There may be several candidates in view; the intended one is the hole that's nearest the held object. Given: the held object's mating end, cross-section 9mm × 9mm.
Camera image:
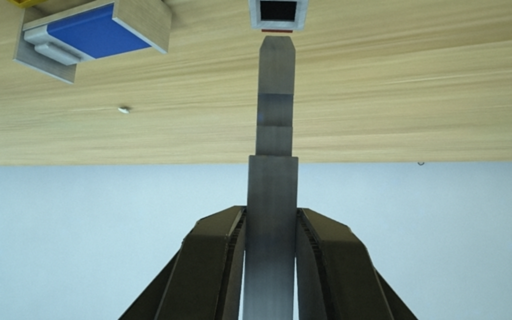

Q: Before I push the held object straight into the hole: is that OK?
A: No. Tilt the held object's tail end 8° closer to the camera, pivoting on its leading end. Then push it straight in.
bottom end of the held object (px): (277, 40)
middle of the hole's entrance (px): (277, 14)
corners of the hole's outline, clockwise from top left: (257, 1), (299, 2), (295, 25), (258, 24)
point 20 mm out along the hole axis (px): (274, 86)
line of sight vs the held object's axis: 69°
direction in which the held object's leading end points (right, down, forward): [0.04, -1.00, 0.03]
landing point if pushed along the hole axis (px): (278, 14)
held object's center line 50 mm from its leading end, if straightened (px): (267, 237)
